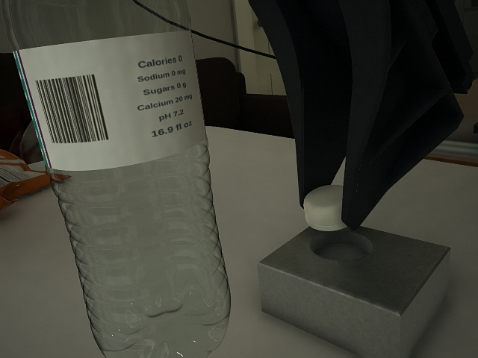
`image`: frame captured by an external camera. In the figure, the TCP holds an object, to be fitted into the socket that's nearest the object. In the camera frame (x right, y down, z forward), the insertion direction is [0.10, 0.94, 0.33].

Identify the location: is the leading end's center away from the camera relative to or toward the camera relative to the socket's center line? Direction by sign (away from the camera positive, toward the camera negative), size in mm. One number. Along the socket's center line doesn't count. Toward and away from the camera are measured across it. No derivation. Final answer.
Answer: 20

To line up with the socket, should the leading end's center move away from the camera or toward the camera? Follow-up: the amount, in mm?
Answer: toward, 20 mm

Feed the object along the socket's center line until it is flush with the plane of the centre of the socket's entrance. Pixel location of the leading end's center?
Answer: (332, 227)

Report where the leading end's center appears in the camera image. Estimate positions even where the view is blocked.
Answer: (331, 215)

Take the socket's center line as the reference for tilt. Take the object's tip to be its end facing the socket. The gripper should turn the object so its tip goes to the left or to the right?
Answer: So the tip goes to the left.

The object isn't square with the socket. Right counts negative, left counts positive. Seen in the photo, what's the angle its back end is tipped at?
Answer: 7°

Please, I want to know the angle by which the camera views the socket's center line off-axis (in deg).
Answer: 61°

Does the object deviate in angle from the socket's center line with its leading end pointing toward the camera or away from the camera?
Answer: away

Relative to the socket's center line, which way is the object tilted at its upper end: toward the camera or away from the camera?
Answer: toward

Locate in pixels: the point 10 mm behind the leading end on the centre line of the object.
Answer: (329, 200)

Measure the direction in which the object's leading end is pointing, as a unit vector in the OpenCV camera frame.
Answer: [0.25, 0.87, 0.43]

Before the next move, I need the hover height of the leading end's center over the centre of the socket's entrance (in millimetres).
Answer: 7 mm

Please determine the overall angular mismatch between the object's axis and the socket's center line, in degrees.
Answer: 11°
